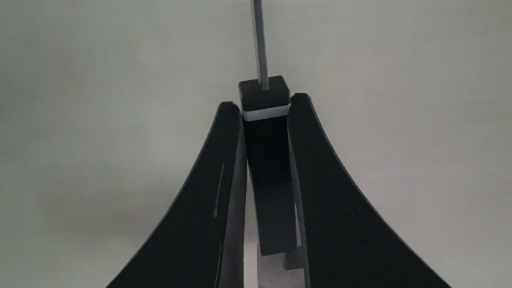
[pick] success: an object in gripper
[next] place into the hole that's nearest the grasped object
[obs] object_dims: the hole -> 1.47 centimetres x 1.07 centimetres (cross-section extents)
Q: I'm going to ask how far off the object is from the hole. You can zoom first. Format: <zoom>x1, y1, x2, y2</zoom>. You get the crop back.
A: <zoom>190, 98, 380, 288</zoom>
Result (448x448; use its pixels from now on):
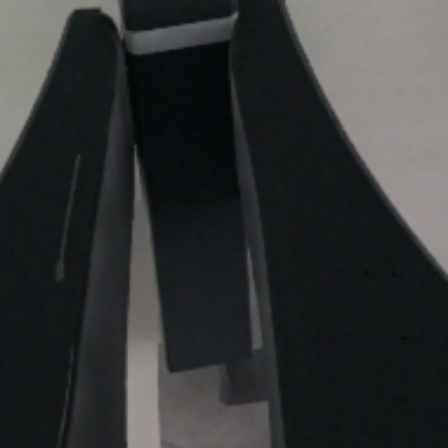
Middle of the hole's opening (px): (263, 373)
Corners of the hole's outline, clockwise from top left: (215, 354), (304, 341), (314, 393), (220, 407)
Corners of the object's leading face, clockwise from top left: (158, 332), (242, 317), (256, 362), (168, 378)
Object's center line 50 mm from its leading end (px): (181, 69)
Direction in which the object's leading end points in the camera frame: [0.09, 0.81, 0.58]
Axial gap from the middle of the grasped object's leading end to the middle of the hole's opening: 12 mm
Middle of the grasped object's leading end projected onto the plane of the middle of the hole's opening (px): (220, 400)
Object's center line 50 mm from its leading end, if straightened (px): (135, 72)
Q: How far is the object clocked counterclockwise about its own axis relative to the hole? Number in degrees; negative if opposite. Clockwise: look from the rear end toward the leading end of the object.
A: 8
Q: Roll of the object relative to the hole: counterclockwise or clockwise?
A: Counterclockwise
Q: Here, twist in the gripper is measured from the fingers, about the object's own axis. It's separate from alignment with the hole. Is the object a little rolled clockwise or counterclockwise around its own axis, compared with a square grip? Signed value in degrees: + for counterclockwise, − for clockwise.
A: 11
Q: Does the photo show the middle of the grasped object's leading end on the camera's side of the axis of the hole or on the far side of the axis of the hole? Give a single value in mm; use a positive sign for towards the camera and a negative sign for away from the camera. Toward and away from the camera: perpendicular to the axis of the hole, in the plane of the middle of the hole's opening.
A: 3
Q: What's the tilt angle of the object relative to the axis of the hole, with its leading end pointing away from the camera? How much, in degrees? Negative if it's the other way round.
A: 1
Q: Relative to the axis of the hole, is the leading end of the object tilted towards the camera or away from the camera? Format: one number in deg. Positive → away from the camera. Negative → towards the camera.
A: 1
